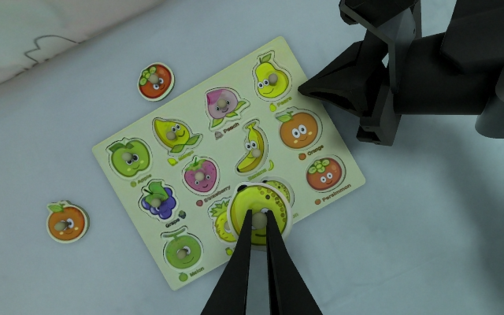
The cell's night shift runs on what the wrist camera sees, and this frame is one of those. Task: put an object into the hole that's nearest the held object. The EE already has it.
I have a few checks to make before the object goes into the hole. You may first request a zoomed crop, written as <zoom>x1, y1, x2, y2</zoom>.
<zoom>220, 150, 340, 270</zoom>
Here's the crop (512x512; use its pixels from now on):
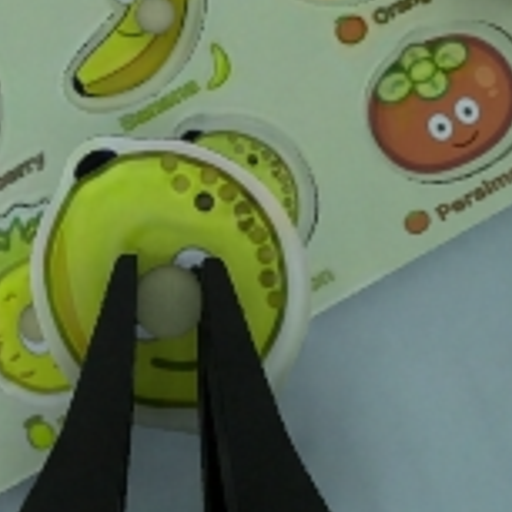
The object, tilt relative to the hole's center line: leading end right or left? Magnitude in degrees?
0°
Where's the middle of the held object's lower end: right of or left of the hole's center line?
left
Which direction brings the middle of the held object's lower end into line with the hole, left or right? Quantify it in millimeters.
23 mm right
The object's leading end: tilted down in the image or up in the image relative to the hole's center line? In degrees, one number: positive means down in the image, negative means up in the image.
4
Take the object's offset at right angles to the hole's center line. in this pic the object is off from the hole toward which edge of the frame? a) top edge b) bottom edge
a
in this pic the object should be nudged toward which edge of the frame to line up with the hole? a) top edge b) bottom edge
b
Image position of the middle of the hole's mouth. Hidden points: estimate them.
(234, 201)
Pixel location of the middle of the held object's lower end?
(168, 279)
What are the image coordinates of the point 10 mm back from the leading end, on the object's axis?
(170, 295)
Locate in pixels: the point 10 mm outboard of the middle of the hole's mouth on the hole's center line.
(238, 209)
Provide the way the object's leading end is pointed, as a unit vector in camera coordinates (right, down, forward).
[0.02, 0.07, 1.00]
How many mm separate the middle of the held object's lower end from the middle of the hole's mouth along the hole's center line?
Hard to tell when looking along the axis: about 77 to 101 mm. A side view would settle it.
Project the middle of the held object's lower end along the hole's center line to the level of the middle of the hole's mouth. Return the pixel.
(161, 176)
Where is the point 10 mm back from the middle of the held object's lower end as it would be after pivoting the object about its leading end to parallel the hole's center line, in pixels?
(169, 299)
